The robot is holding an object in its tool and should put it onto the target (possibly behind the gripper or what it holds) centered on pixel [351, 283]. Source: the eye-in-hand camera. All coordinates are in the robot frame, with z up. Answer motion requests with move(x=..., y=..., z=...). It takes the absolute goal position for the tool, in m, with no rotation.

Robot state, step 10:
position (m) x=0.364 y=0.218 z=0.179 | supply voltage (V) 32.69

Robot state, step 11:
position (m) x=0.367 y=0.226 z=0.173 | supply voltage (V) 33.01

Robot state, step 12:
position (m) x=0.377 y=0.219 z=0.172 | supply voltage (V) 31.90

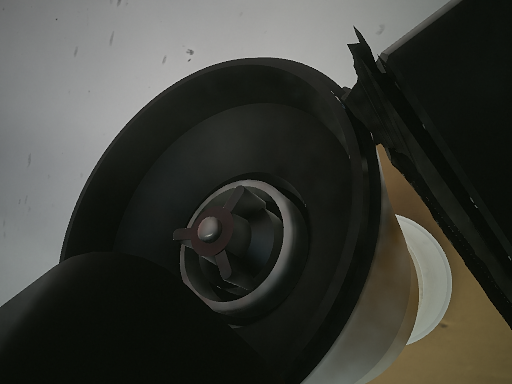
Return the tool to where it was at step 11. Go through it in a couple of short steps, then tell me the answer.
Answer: Now at x=0.377 y=0.219 z=0.172
Move by x=-0.010 y=0.007 z=0.001
x: 0.377 - 0.010 = 0.367
y: 0.219 + 0.007 = 0.226
z: 0.172 + 0.001 = 0.173
Answer: move(x=0.367, y=0.226, z=0.173)
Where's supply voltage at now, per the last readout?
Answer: 31.90 V
